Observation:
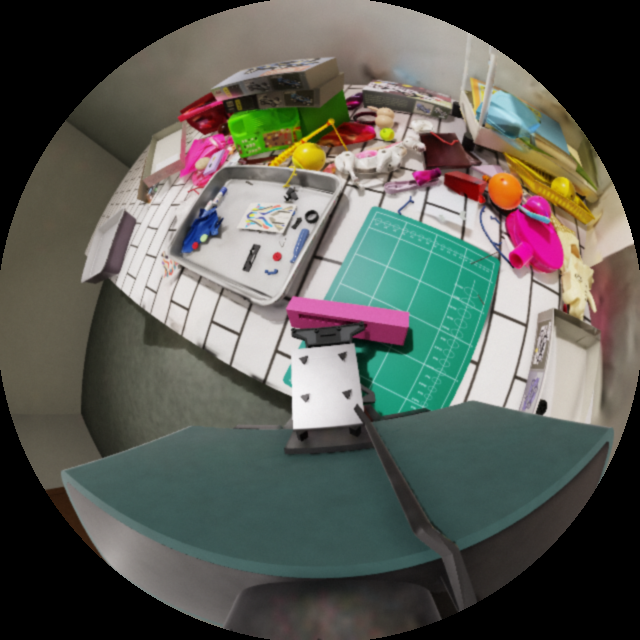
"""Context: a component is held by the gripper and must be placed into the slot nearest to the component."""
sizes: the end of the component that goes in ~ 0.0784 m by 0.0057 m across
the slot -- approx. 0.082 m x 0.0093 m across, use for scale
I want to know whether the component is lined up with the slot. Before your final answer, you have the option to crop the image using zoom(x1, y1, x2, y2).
zoom(280, 250, 430, 400)
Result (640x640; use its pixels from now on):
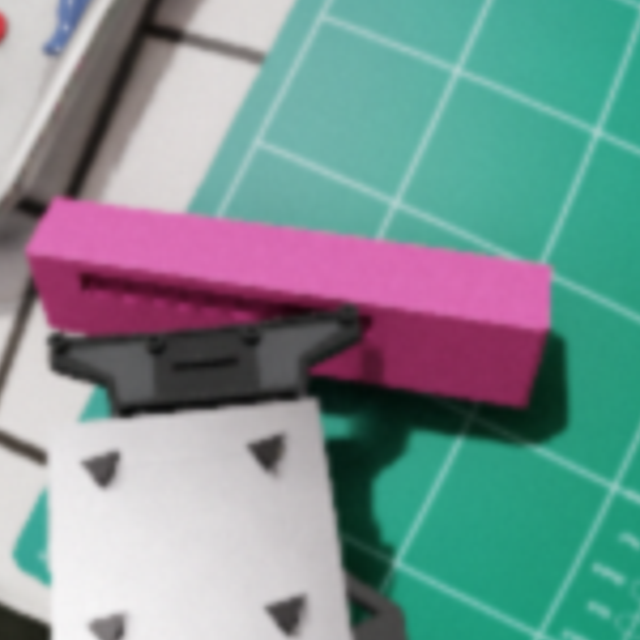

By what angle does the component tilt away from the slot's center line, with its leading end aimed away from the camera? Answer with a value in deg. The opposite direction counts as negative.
5

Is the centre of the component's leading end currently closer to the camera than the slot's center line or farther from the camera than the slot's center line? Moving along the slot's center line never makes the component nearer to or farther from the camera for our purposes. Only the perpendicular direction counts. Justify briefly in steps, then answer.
Leading end at x=202, y=324, slot at x=220, y=304
Gap along the axis ≈ 15.9 mm
Pushed straight in, it lands at x=218, y=279
Its miss has a component of 22.8 px closer to the camera
Scale that way ≈ 2.41 px/mm
Offset = 22.8 / 2.41 = 9.5 mm
Final answer: closer

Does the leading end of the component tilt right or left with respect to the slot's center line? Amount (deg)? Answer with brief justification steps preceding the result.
Leading end at x=202, y=324
20 mm back along its center line: x=207, y=388
If it were straight, that would be at x=179, y=387
The difference has a component of 26.6 px right
At about 4.19 px/mm, that's 26.6 / 4.19 = 6.3 mm
Its tail end leans asin(6.3 / 20) = 18° that way, so its leading end points left
Final answer: left, 18°

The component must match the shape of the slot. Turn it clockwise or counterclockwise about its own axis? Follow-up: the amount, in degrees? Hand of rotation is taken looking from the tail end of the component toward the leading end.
0°

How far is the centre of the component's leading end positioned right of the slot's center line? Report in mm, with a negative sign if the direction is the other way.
-2.7
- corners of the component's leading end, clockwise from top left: x=48, y=332, x=355, y=302, x=355, y=316, x=53, y=346
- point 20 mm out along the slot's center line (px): x=200, y=361
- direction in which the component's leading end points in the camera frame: [-0.04, -0.74, 0.67]
